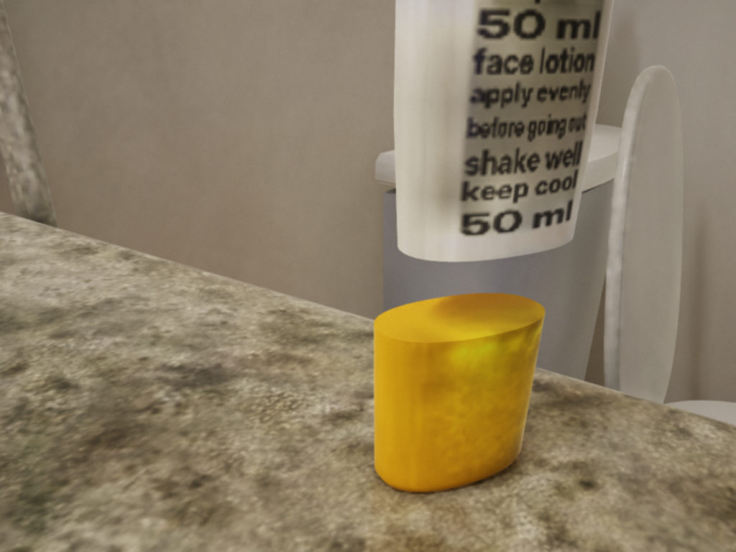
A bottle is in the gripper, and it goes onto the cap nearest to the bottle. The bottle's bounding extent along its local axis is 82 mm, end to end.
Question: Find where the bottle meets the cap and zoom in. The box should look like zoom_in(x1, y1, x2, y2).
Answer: zoom_in(270, 0, 720, 450)
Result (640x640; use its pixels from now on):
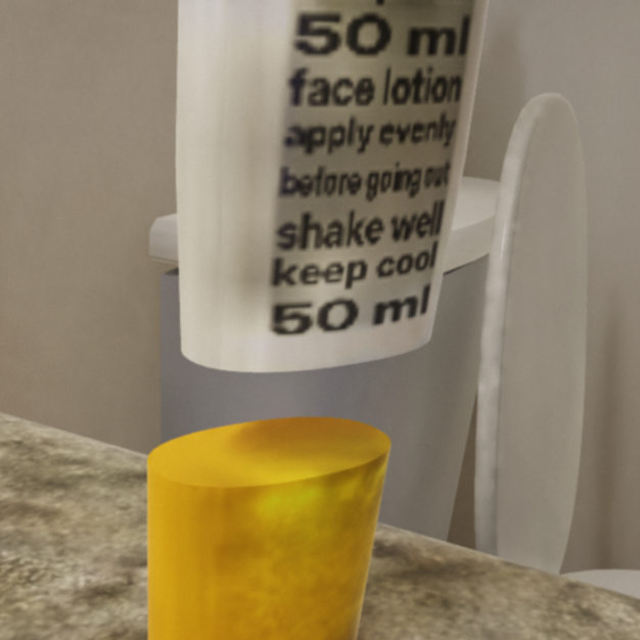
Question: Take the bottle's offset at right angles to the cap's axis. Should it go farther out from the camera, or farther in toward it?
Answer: Farther in toward the camera, 2.0 mm.
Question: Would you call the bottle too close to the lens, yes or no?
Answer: No
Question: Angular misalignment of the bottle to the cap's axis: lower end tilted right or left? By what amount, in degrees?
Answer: 1° right
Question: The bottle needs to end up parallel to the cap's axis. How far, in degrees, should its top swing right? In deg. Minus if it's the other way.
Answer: 1
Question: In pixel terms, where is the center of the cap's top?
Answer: (272, 448)
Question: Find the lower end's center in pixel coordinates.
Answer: (309, 341)
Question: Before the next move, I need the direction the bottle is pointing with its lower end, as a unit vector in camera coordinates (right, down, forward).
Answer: [-0.02, 0.93, 0.36]
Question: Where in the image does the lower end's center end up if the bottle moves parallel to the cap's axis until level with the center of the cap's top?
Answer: (299, 446)
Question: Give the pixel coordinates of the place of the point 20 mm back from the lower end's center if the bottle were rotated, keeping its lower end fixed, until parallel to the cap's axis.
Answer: (323, 198)
